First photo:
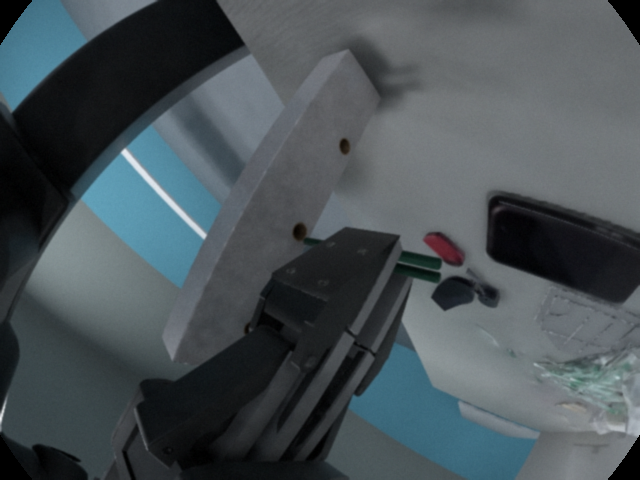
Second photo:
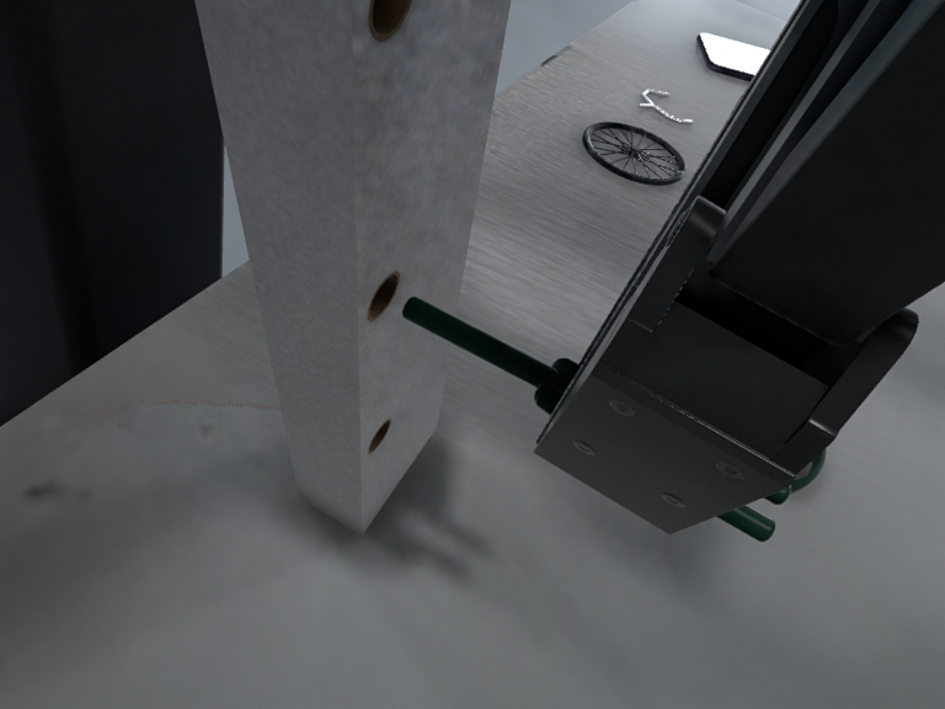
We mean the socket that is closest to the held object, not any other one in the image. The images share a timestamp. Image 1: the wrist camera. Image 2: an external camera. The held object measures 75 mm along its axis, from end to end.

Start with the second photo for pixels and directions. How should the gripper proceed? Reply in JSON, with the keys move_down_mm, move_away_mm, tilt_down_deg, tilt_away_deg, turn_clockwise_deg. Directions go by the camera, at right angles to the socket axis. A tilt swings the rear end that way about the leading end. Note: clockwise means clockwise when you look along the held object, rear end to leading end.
{"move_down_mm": 0.6, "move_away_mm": 3.8, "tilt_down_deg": 0, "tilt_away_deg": -4, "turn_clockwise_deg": 0}
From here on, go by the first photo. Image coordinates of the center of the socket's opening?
(299, 231)
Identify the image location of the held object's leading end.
(305, 241)
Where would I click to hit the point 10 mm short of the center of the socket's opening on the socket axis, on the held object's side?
(311, 235)
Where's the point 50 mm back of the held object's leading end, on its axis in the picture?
(385, 259)
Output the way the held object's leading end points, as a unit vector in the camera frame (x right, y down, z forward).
[-0.70, -0.15, 0.70]
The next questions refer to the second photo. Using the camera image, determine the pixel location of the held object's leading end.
(405, 305)
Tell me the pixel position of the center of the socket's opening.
(383, 296)
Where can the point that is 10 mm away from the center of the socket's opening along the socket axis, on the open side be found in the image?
(429, 321)
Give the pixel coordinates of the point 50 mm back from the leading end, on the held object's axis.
(651, 443)
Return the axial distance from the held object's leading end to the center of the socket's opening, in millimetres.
5.7 mm
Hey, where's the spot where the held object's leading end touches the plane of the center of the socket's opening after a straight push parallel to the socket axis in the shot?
(379, 290)
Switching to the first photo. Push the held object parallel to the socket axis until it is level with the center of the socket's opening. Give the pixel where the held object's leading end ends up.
(298, 238)
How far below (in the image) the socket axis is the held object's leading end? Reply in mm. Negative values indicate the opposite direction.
+3.8
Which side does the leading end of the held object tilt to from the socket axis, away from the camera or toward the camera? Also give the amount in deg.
away, 1°
